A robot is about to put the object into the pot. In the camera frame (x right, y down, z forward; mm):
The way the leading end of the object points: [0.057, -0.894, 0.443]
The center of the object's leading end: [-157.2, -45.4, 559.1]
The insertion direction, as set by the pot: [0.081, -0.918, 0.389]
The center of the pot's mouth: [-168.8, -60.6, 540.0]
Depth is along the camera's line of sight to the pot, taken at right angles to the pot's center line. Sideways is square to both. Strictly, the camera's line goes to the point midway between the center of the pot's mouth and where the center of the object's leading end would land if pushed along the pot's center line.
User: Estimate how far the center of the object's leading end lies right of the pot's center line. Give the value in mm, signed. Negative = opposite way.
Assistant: 19.6
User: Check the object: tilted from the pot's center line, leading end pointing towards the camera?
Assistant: no
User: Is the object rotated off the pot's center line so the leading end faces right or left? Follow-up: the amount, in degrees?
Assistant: 0°
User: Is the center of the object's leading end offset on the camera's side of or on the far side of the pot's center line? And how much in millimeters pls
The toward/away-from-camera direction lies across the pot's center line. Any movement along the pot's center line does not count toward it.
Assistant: far side, 17.8 mm
